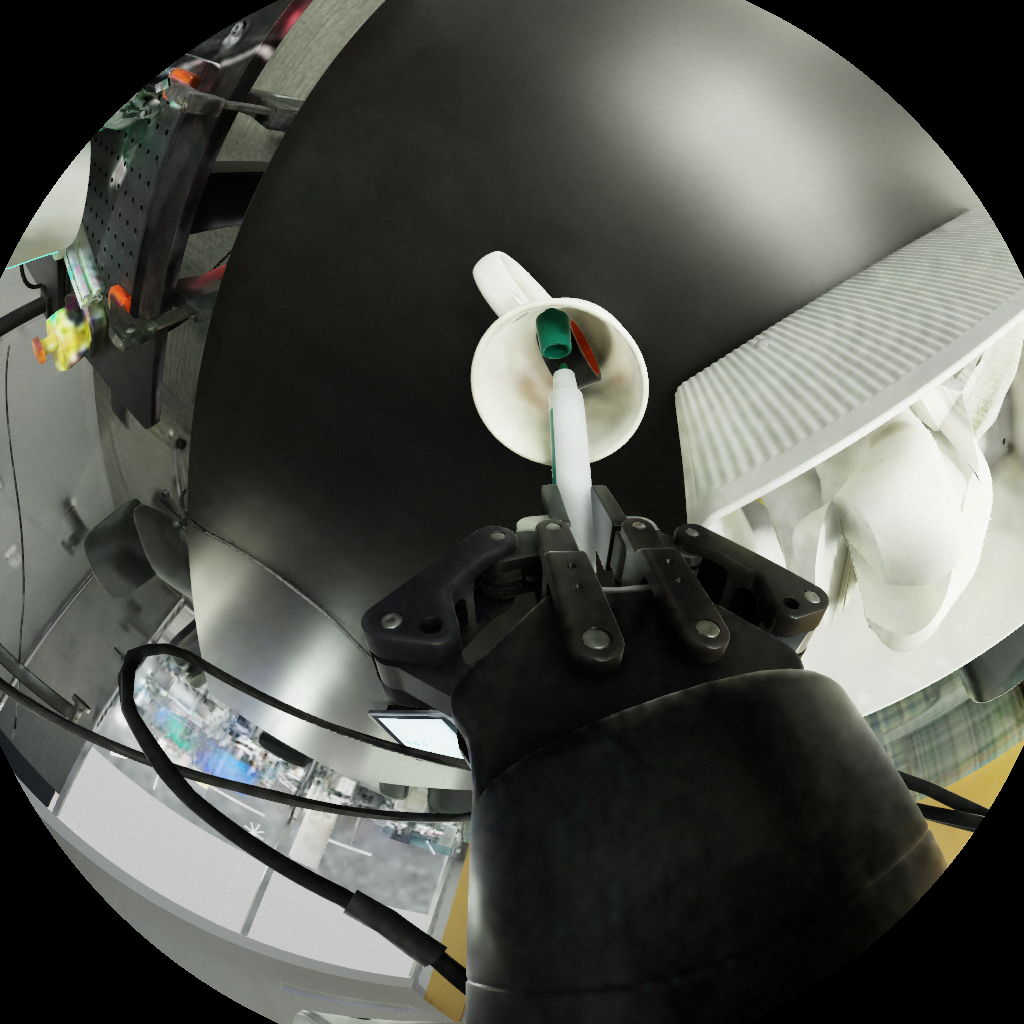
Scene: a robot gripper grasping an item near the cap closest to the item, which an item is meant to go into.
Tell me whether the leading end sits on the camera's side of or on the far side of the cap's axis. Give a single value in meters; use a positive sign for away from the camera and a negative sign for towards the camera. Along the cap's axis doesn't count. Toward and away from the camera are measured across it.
+0.003

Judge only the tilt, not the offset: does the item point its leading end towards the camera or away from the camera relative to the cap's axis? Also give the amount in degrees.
Away, 7°
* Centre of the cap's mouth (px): [556, 351]
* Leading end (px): [563, 364]
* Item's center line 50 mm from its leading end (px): [569, 445]
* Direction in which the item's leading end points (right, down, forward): [0.00, -0.95, 0.30]
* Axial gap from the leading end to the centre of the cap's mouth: 0.007 m
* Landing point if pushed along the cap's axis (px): [562, 354]
